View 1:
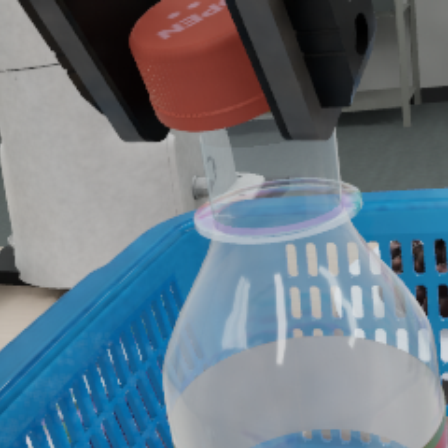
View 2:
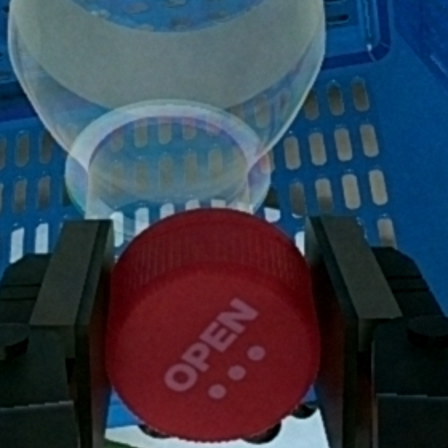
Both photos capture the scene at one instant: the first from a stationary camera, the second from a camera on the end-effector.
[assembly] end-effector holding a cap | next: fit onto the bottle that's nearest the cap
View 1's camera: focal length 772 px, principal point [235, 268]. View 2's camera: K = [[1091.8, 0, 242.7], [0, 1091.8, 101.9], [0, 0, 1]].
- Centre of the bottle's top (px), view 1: [276, 204]
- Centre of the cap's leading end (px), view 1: [230, 85]
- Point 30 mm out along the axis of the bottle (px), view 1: [254, 42]
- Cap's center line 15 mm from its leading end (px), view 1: [203, 9]
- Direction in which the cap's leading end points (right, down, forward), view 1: [0.30, 0.72, 0.63]
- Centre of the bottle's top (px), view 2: [168, 180]
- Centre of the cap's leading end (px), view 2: [211, 296]
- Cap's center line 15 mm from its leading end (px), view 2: [213, 361]
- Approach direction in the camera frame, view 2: [-0.05, -0.68, 0.73]
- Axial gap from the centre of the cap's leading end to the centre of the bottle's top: 22.7 mm
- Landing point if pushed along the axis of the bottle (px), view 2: [206, 179]
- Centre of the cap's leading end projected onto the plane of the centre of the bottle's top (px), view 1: [248, 203]

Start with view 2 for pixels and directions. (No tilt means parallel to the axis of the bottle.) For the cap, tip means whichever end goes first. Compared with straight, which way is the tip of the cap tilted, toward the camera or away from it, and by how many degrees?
Away from the camera, 20°

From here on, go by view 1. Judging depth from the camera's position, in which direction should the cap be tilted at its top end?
Away from the camera's position

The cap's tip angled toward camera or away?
away

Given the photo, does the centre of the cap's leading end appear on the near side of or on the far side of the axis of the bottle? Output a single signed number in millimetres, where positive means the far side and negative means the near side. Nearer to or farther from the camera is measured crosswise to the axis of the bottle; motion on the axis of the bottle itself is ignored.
2.9

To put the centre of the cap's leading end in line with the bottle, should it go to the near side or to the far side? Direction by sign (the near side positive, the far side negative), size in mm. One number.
2.9
